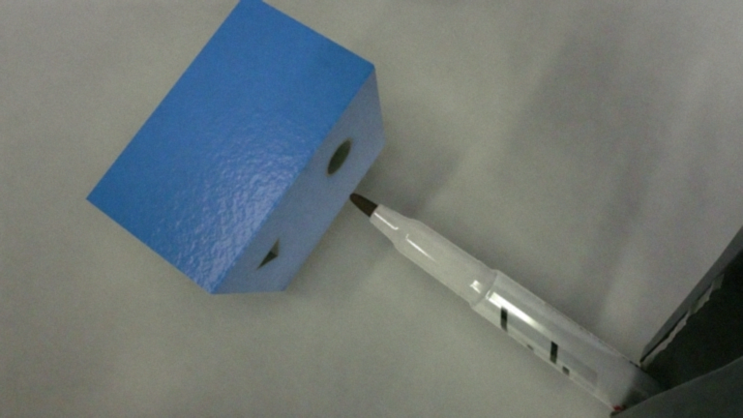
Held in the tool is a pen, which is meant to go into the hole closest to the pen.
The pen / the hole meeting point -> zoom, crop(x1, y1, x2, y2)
crop(270, 80, 480, 290)
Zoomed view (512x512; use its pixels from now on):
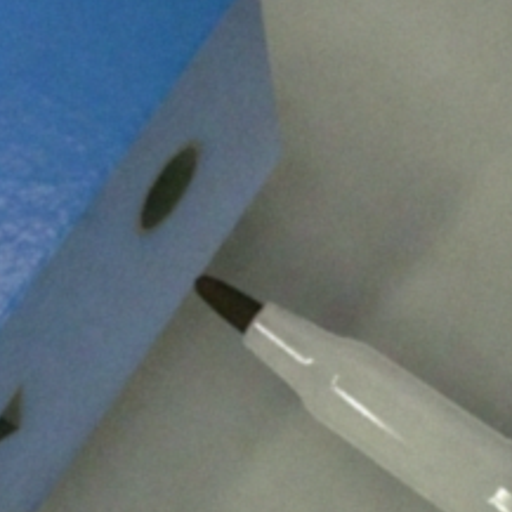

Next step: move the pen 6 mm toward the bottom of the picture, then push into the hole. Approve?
Not yet. That move goes the wrong way. Swing the pen's tail end 2.0° toward the top of the picture and 3.5° toward the viewer, pivoting on its leading end. Shift the pen 6 mm toward the top of the picture. Then slide it straight in.

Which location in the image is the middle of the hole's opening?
[169, 188]

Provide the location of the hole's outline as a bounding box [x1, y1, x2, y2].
[140, 146, 196, 229]

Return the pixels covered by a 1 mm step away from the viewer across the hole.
3.3

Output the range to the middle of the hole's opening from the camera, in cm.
9.3 cm

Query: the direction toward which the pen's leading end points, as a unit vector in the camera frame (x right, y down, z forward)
[-0.81, -0.57, 0.12]

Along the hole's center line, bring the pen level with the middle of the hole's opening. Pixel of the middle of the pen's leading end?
[135, 240]

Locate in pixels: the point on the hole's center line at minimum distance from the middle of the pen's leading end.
[230, 227]
